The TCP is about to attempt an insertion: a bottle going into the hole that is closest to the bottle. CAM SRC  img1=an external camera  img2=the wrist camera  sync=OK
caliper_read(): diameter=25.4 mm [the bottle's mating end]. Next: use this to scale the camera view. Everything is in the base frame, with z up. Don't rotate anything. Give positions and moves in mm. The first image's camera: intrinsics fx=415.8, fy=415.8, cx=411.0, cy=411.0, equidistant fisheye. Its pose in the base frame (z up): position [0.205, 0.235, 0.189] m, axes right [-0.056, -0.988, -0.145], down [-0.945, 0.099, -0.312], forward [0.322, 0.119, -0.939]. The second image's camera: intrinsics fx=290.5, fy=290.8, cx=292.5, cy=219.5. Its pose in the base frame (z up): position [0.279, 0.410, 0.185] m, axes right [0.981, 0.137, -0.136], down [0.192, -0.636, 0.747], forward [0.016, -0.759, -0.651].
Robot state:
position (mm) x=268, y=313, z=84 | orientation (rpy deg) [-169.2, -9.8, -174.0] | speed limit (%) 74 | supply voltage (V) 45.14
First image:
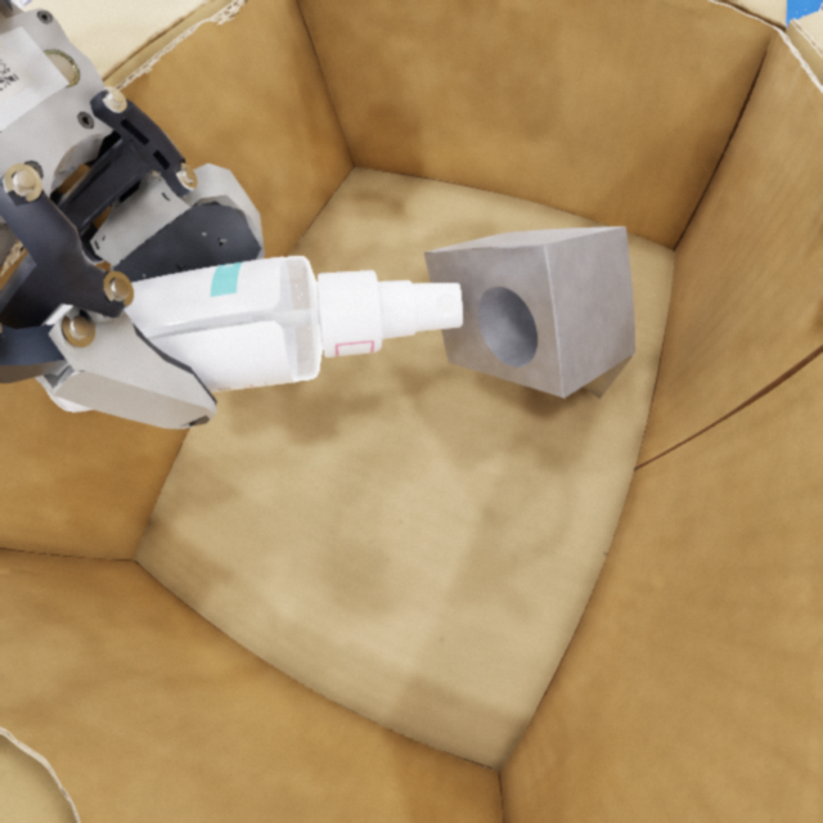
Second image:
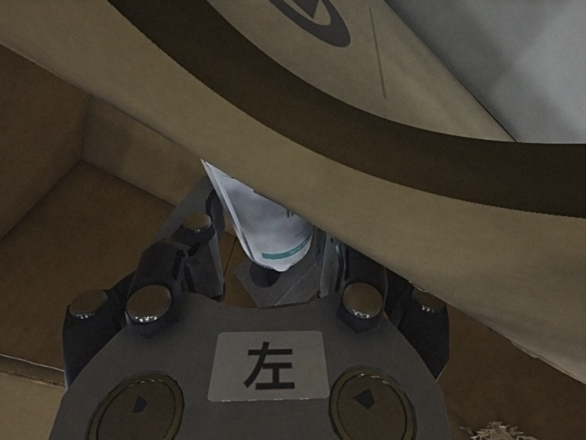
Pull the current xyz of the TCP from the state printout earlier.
x=268, y=313, z=84

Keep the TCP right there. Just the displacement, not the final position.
x=0, y=0, z=0

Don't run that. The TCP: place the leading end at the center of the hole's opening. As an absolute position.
x=258, y=299, z=84
